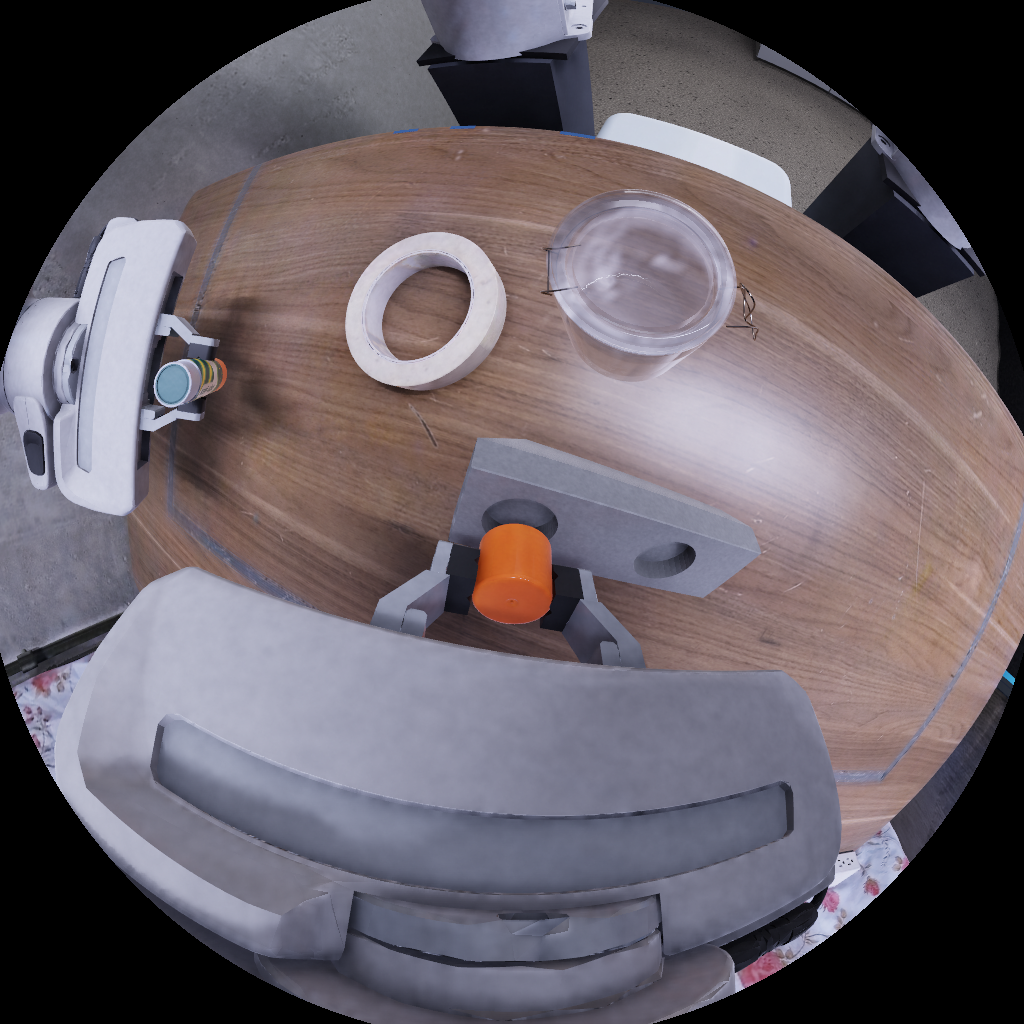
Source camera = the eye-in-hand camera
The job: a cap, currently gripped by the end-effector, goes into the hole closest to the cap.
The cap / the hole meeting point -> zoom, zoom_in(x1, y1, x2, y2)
zoom_in(410, 450, 610, 650)
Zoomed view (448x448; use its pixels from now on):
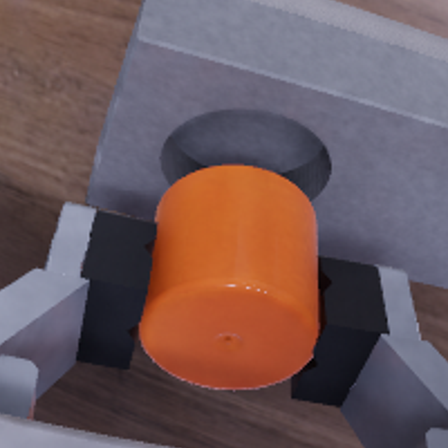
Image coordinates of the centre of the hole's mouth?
(245, 167)
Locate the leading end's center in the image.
(235, 225)
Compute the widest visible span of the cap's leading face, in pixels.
160 px
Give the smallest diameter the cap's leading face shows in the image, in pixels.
113 px
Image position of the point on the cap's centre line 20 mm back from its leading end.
(229, 320)
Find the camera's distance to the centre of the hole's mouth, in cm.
14.7 cm
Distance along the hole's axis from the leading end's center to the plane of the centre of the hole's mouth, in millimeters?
15.0 mm
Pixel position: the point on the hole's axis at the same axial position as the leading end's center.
(240, 236)
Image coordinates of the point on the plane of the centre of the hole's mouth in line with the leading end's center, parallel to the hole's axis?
(241, 155)
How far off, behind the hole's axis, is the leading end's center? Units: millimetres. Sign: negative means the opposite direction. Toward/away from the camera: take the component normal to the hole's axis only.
-3.2
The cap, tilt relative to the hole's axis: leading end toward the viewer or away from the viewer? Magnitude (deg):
Away, 10°
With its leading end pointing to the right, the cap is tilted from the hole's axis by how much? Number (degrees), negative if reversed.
-1
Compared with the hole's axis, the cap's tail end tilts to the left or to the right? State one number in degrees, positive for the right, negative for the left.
+1
